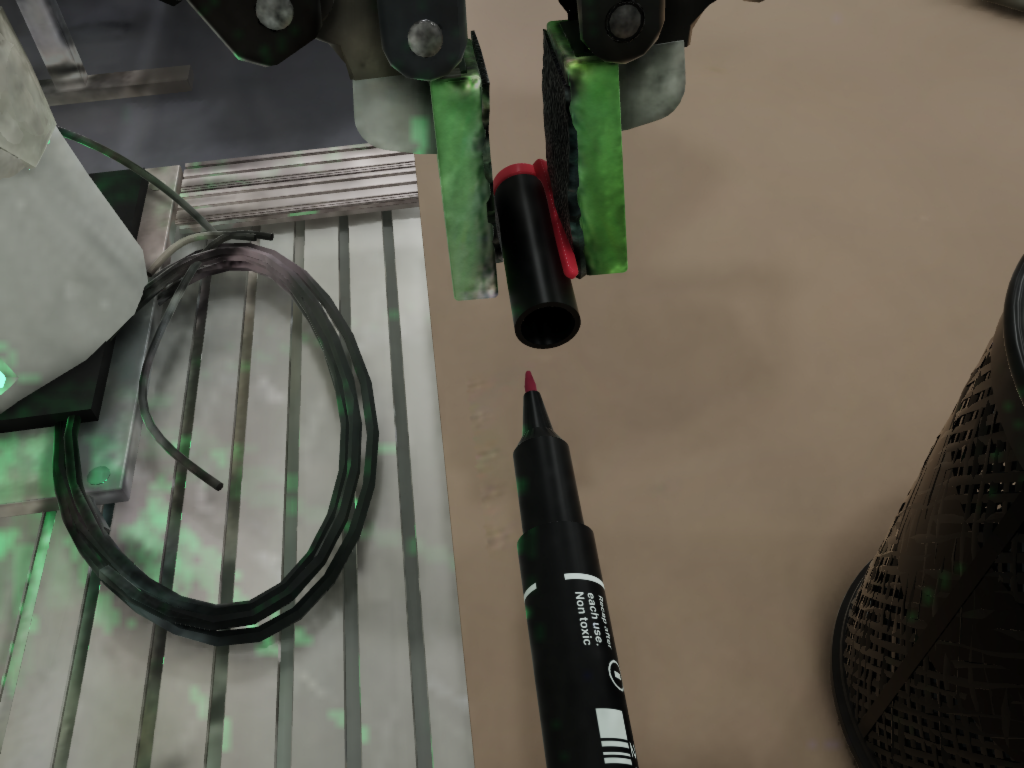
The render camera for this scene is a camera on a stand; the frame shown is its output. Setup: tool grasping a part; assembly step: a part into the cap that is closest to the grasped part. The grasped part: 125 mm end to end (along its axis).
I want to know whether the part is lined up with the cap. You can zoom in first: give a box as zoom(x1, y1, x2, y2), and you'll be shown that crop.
zoom(340, 280, 590, 530)
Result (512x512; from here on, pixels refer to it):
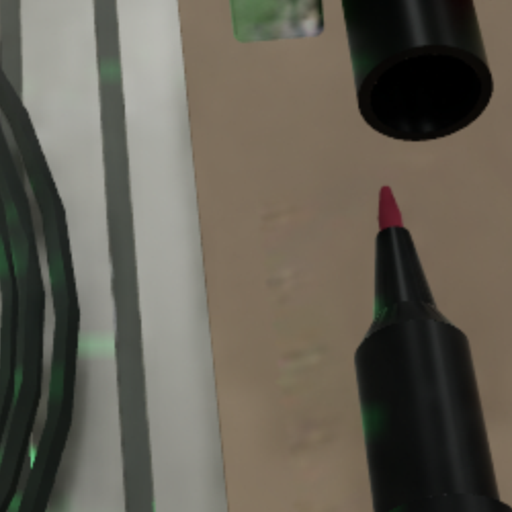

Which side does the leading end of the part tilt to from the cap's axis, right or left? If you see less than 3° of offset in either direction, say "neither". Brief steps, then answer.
Leading end at x=384, y=187
20 mm back along its center line: x=419, y=399
If it were straight, that would be at x=421, y=396
The difference has a component of 2.8 px left
At about 14.02 px/mm, that's 2.8 / 14.02 = 0.2 mm
Its rear end leans asin(0.2 / 20) = 1° that way, so its leading end points right
Answer: neither

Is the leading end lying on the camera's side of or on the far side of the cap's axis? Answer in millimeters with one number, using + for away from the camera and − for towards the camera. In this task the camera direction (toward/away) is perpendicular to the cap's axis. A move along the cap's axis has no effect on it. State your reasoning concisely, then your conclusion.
Leading end at x=384, y=187, cap at x=425, y=94
Gap along the axis ≈ 5.8 mm
Pushed straight in, it lands at x=375, y=133
Its miss has a component of 28.1 px away from the camera
Scale that way ≈ 8.57 px/mm
Offset = 28.1 / 8.57 = 3.3 mm
Answer: 3.3

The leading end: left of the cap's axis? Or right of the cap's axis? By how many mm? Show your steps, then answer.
Leading end at x=384, y=187, cap at x=425, y=94
Gap along the axis ≈ 5.8 mm
Pushed straight in, it lands at x=375, y=133
Its miss has a component of 56.5 px left
Scale that way ≈ 12.57 px/mm
Offset = 56.5 / 12.57 = 4.5 mm
Answer: Left, 4.5 mm

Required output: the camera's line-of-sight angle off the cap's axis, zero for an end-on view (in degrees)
47°

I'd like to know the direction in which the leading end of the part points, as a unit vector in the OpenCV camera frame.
[-0.11, -0.77, 0.63]
